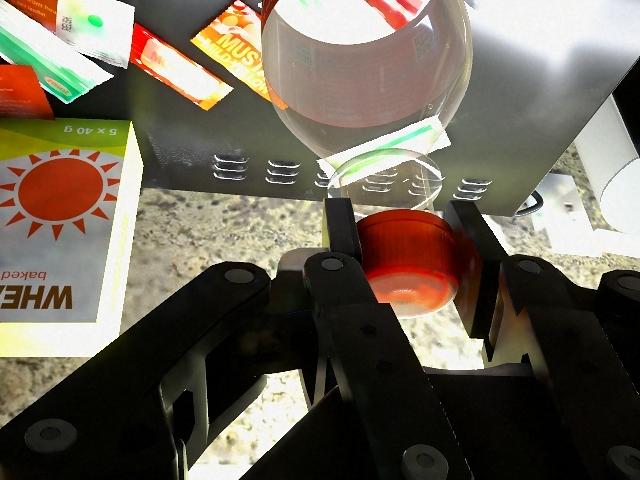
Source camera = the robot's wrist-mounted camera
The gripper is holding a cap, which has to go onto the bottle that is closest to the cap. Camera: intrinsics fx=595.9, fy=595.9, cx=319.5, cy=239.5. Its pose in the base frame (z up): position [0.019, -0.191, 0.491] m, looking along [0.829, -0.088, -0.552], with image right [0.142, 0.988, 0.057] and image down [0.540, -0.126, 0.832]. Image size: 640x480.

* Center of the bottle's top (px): (384, 191)
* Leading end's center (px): (398, 241)
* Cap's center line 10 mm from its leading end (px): (400, 273)
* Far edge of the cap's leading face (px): (402, 268)
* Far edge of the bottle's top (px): (389, 223)
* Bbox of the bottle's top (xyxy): [327, 152, 441, 224]
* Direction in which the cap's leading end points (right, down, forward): [0.01, -0.83, 0.55]
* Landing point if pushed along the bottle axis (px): (390, 190)

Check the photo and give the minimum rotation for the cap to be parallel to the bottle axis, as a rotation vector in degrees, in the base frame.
[-4, 0, 0]

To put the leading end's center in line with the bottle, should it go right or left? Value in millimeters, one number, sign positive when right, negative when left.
-1.6

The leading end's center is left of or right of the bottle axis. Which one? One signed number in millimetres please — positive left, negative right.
-1.6

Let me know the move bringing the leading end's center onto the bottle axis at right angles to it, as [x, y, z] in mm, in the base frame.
[-0.1, -1.6, 0.0]

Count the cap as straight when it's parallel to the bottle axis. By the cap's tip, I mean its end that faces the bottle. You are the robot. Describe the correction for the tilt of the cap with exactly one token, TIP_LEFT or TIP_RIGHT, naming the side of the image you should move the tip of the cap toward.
TIP_LEFT

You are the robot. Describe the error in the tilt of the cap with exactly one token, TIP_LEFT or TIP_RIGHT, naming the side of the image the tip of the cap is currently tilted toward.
TIP_RIGHT

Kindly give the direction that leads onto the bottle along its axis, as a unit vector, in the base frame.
[0.00, 0.00, -1.00]

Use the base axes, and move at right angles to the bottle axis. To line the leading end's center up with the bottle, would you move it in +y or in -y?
-y
